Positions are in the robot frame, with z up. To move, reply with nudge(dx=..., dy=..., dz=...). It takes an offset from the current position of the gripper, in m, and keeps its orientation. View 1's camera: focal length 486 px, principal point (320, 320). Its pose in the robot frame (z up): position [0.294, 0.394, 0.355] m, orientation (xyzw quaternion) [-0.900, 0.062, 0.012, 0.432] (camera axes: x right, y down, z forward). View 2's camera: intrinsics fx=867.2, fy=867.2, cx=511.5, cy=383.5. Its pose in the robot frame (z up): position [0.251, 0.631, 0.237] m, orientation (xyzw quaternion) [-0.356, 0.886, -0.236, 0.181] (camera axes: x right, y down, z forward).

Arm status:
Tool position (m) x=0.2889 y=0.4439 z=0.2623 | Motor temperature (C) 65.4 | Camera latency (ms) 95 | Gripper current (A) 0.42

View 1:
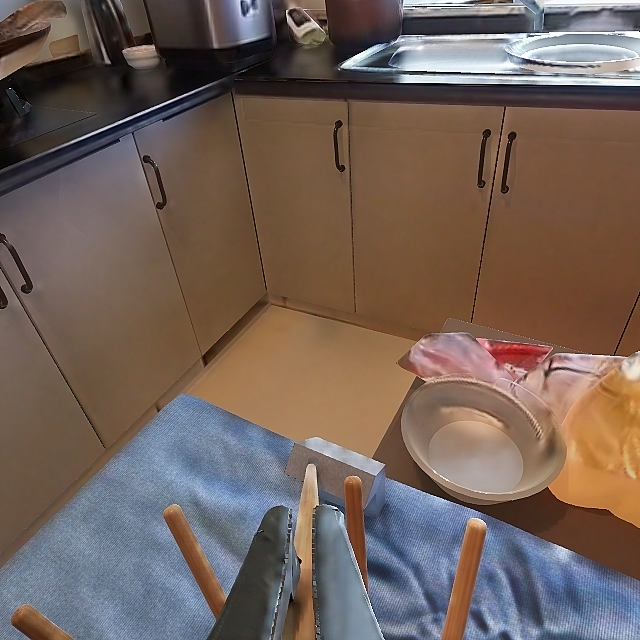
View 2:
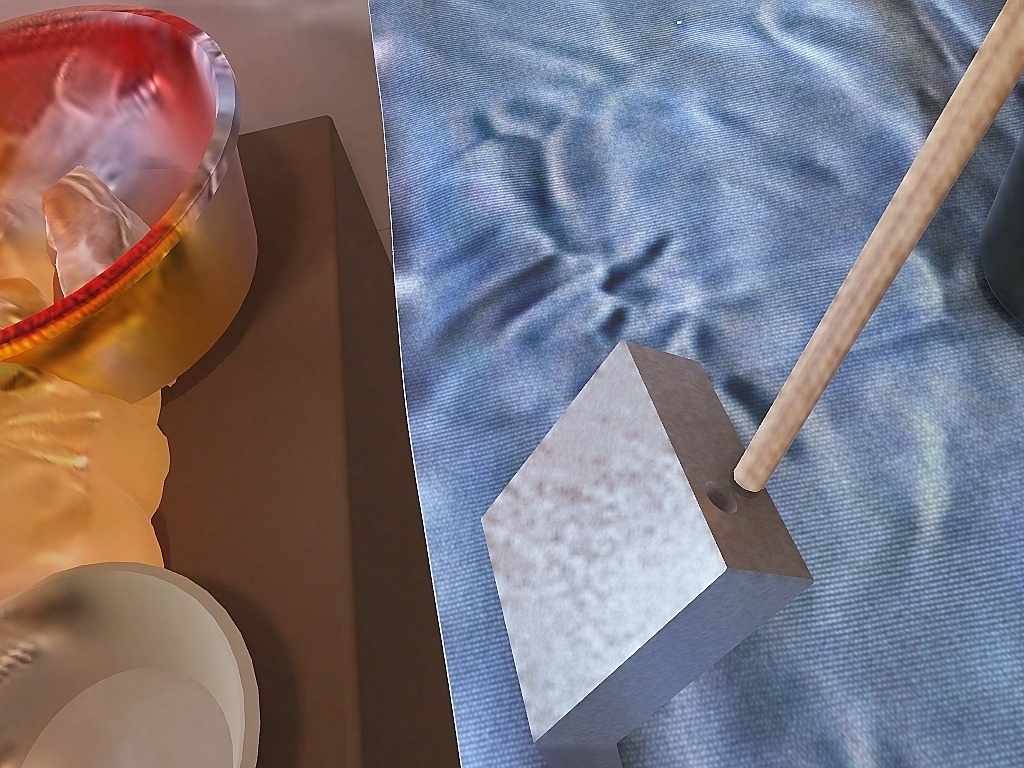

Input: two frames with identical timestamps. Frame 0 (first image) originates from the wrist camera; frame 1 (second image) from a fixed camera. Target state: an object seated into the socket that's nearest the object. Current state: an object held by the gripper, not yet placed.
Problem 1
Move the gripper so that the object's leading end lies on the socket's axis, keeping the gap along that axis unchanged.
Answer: nudge(dx=0.0009, dy=0.0026, dz=0.0024)
